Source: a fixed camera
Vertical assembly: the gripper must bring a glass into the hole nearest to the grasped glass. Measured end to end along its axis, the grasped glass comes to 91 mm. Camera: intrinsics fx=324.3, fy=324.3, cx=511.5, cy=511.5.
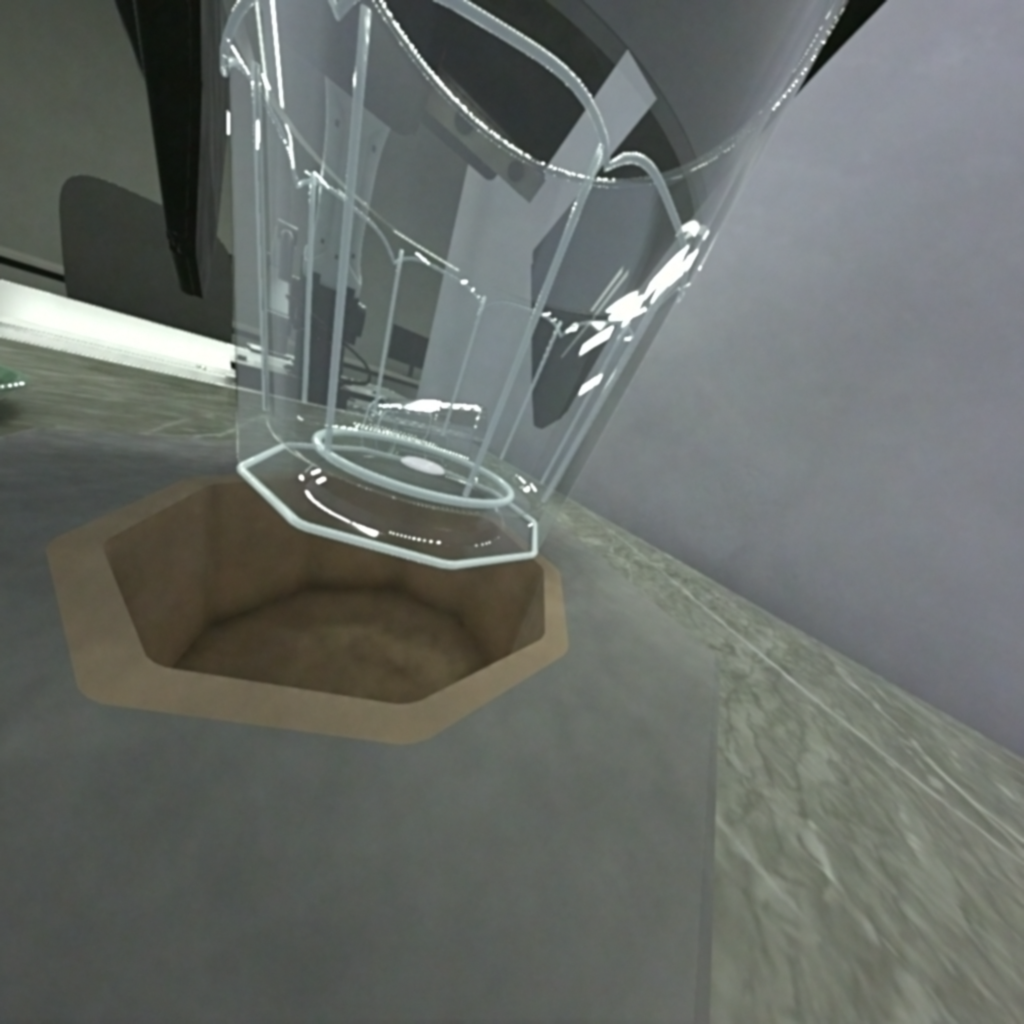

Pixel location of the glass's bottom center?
(414, 497)
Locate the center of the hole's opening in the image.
(384, 542)
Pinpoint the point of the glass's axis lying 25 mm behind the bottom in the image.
(444, 390)
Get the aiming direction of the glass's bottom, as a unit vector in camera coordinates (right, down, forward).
[-0.34, 0.90, 0.27]
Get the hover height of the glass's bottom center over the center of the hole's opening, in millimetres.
6.4
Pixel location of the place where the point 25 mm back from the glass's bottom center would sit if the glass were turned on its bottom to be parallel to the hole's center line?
(440, 389)
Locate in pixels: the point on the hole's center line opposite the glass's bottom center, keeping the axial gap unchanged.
(390, 514)
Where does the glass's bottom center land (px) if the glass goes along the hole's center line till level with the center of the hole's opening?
(408, 521)
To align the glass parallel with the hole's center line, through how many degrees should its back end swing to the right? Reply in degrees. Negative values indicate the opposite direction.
-2
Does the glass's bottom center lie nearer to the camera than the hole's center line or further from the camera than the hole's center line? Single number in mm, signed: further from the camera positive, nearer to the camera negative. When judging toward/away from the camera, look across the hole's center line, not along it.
12.4
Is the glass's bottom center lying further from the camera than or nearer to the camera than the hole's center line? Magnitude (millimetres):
12.4 mm further
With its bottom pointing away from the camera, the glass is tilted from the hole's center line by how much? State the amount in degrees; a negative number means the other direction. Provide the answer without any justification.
-1
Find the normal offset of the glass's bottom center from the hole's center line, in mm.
13.0
